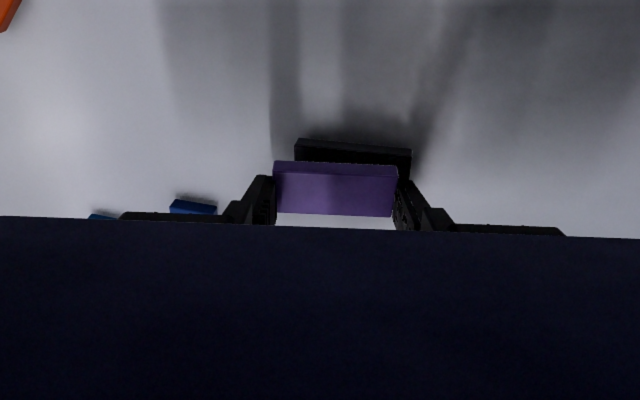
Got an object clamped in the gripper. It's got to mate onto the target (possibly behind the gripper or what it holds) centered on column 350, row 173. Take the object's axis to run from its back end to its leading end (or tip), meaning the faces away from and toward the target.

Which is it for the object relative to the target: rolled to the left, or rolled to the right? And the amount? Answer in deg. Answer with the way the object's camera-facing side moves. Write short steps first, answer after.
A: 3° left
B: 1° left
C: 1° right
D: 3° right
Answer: Across its leading end, its midline runs from (274, 180) to (393, 186)
Matched to the target, that would run from (274, 182) to (393, 184)
So it's rolled about 3° to the right
So: D
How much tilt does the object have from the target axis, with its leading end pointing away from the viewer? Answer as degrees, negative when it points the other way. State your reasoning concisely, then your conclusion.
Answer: Leading end at (333, 183)
10 mm back along its center line: (333, 201)
If it were straight, that would be at (329, 199)
The difference has a component of 1.6 px away from the viewer
At about 2.34 px/mm, that's 1.6 / 2.34 = 0.7 mm
Its back end leans asin(0.7 / 10) = 4° that way, so its leading end points toward the viewer
So: -4
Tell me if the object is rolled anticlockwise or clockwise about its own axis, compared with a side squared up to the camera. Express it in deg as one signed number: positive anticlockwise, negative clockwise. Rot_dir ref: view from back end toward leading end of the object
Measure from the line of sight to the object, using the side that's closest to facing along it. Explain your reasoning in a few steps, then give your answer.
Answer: Across its leading end, its midline runs from (274, 180) to (393, 186)
Square to the camera, that would run from (274, 183) to (393, 183)
So it's rolled about 3° clockwise
So: -3
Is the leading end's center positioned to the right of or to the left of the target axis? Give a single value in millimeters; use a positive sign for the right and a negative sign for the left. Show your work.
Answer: Leading end at (333, 183), target at (350, 173)
Gap along the axis ≈ 7.0 mm
Pushed straight on, it lands at (337, 173)
Its miss has a component of 13.0 px to the left
Scale that way ≈ 2.7 px/mm
Offset = 13.0 / 2.7 = 4.8 mm
So: -4.8
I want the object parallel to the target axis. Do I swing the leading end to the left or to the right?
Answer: right
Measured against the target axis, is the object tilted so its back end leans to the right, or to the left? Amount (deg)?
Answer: 11° right
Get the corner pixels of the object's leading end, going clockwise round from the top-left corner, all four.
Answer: (273, 158), (397, 164), (389, 206), (274, 201)
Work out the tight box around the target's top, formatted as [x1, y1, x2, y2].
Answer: [292, 144, 412, 202]
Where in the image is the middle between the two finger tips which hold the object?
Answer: (333, 198)
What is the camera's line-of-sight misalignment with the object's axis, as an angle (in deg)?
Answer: 39
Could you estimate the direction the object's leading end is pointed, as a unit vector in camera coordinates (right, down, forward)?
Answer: [0.02, -0.66, 0.75]
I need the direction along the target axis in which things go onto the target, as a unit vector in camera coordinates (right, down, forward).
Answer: [0.19, -0.57, 0.80]
